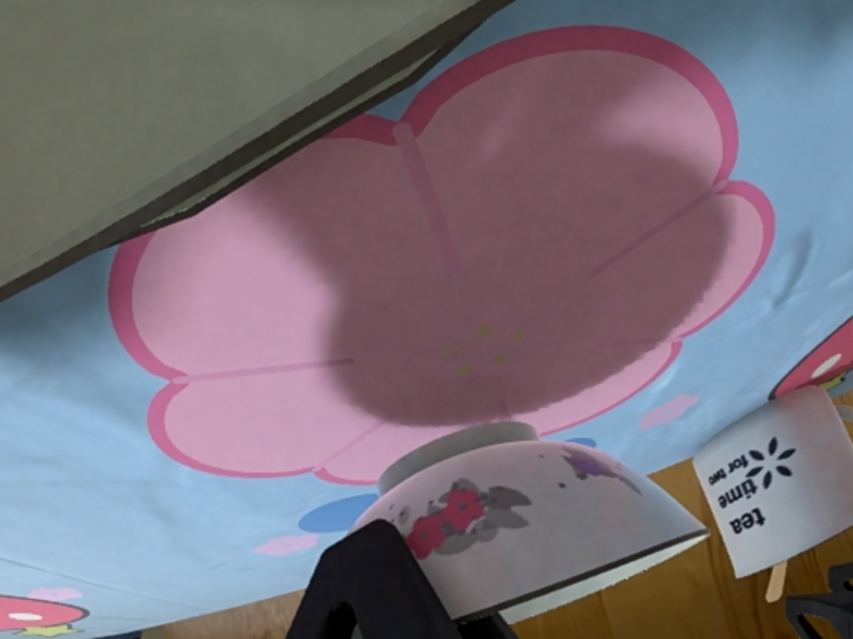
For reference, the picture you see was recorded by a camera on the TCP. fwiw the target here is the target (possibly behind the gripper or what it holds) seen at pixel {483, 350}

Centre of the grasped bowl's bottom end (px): (458, 465)
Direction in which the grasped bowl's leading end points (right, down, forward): [-0.28, -0.87, 0.42]
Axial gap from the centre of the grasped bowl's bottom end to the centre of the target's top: 20.2 mm
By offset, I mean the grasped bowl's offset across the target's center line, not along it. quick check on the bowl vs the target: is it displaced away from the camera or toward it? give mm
away from the camera, 11.2 mm
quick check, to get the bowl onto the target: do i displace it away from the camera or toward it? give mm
toward the camera, 11.2 mm
